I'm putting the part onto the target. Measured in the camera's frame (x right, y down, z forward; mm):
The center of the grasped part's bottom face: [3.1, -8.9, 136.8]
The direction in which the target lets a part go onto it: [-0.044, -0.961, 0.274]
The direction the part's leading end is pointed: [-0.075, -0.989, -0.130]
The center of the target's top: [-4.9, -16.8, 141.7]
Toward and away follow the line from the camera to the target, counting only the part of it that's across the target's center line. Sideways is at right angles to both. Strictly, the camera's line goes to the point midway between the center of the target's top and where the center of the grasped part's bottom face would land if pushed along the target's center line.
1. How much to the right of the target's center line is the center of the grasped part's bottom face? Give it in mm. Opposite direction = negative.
7.7
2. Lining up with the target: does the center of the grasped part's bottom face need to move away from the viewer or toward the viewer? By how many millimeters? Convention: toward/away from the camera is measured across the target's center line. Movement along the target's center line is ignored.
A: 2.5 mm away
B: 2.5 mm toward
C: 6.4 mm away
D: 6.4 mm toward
A
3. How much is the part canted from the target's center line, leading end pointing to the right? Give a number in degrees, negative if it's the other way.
-2
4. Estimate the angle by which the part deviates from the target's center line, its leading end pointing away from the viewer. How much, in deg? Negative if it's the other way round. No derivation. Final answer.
-23
